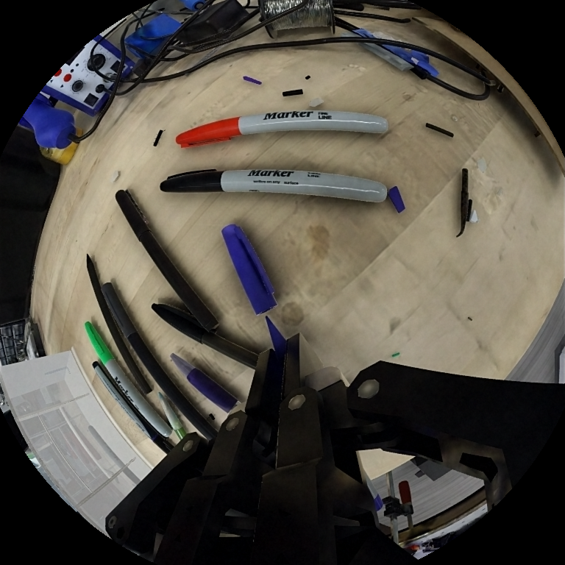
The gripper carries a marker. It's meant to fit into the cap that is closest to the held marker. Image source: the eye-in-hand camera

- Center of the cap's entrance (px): (267,310)
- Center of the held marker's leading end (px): (265,316)
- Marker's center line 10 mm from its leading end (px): (275,334)
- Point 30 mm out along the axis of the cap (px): (294,364)
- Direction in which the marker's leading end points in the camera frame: [-0.46, -0.82, 0.35]
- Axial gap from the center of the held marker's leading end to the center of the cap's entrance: 2.3 mm
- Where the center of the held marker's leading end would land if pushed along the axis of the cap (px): (263,311)
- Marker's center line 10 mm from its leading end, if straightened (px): (275,334)
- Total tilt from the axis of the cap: 12 degrees
